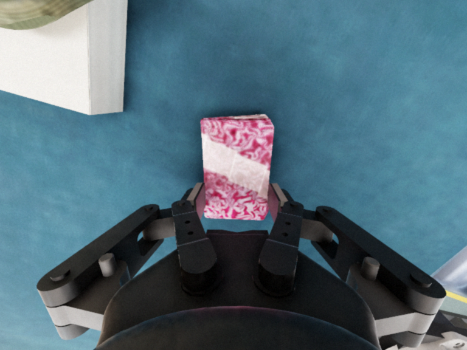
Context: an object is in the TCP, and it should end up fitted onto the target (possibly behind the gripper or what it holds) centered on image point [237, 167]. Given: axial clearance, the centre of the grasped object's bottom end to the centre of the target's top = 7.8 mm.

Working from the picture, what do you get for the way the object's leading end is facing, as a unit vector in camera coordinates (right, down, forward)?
[0.02, -0.29, 0.96]
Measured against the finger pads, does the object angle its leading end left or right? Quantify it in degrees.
Can't tell exactly from this view: probably between 17 degrees left and 18 degrees right. I'd look again from closer, or from another side.
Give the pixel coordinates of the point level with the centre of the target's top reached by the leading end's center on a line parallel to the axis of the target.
[236, 167]
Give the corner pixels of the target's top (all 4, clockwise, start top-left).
[200, 119], [270, 117], [266, 205], [209, 207]
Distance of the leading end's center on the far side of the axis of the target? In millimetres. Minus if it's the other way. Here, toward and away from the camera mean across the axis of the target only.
0
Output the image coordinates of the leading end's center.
[236, 170]
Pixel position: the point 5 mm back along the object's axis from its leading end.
[237, 172]
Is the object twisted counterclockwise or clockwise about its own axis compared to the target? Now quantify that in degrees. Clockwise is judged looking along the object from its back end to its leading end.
0 degrees
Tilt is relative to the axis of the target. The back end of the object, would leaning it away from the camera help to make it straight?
Yes
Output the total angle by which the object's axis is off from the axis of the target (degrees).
7
